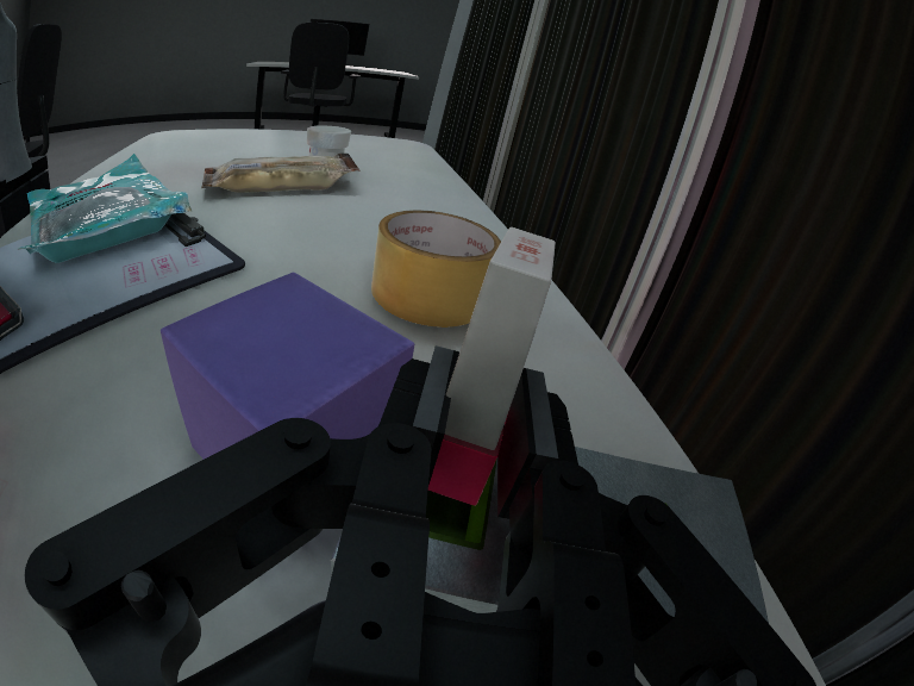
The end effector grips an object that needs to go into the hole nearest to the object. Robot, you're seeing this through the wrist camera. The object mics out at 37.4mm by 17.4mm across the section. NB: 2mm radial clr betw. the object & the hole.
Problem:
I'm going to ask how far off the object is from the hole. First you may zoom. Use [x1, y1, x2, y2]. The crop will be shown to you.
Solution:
[270, 250, 700, 680]
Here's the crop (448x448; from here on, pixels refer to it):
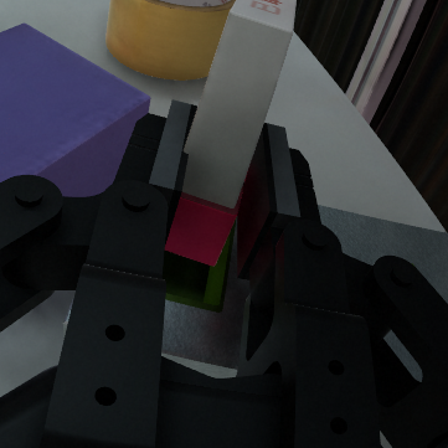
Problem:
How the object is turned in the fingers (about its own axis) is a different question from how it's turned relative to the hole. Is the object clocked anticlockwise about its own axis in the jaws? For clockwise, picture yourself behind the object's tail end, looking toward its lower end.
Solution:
No
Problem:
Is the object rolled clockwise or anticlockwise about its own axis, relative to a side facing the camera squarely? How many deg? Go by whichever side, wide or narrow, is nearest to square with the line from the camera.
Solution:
0°
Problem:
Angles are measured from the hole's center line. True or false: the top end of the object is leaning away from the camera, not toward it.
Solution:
True
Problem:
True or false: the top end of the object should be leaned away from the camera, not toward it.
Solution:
False
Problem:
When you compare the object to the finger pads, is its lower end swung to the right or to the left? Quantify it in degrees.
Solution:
0°
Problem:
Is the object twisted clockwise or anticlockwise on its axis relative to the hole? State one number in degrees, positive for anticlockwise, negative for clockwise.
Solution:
-5
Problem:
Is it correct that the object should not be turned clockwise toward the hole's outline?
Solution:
Yes
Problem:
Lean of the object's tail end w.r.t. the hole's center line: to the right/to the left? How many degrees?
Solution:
Right, 1°
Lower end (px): (198, 209)
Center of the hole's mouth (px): (194, 241)
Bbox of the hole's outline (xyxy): [144, 186, 235, 306]
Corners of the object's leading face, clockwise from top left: (186, 162), (238, 179), (214, 267), (149, 245)
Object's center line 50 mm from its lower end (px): (251, 52)
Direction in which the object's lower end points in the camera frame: [-0.23, 0.83, 0.50]
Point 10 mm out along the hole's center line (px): (201, 221)
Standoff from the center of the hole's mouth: 15.0 mm
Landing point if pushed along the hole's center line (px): (188, 240)
